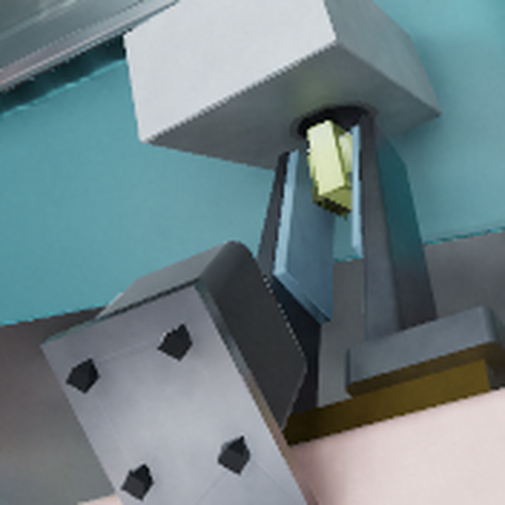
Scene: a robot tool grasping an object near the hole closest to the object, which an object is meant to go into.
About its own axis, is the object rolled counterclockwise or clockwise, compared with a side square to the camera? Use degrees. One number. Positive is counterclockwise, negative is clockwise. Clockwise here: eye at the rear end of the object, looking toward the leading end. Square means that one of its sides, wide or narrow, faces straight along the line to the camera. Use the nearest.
23

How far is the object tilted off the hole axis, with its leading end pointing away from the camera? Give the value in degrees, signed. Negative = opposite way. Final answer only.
9

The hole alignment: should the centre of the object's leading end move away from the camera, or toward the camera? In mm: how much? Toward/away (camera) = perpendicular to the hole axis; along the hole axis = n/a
Hard to tell from this view: somewhere between 6.0 mm toward and 6.0 mm away. A closer look or another angle would help.
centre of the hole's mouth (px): (334, 123)
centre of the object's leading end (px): (338, 138)
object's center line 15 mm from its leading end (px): (348, 183)
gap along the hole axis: 6.1 mm
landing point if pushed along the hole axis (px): (332, 120)
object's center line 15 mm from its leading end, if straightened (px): (353, 184)
